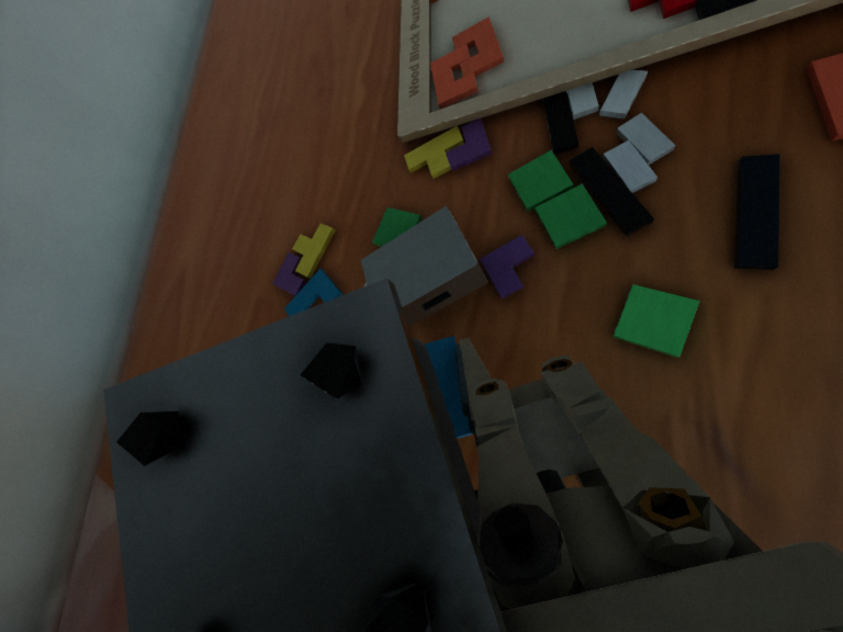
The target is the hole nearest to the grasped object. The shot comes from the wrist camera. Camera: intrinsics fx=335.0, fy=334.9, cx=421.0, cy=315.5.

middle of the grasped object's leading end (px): (439, 341)
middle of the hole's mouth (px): (435, 301)
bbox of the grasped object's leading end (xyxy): [424, 335, 454, 347]
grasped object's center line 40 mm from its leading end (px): (464, 423)
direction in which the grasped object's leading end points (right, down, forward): [-0.23, -0.83, 0.51]
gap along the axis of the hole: 0.0231 m
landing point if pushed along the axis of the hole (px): (425, 304)
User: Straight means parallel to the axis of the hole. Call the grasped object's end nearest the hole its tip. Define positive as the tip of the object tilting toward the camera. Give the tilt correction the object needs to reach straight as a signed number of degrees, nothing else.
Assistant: -3
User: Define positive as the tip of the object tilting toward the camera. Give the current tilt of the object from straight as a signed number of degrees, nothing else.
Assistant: 3
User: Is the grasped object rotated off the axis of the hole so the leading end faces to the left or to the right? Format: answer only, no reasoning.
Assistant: right
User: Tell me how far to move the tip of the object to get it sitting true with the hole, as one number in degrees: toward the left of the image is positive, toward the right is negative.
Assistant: 4°
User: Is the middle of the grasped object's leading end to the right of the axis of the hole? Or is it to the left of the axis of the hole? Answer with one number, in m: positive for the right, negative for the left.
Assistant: -0.0056
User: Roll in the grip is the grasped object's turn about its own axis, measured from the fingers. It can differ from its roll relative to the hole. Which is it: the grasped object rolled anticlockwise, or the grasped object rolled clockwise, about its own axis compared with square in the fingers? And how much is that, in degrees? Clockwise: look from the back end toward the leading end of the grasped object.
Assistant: clockwise, 10°
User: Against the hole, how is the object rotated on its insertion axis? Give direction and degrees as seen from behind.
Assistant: Clockwise 19°
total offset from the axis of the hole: 0.0056 m
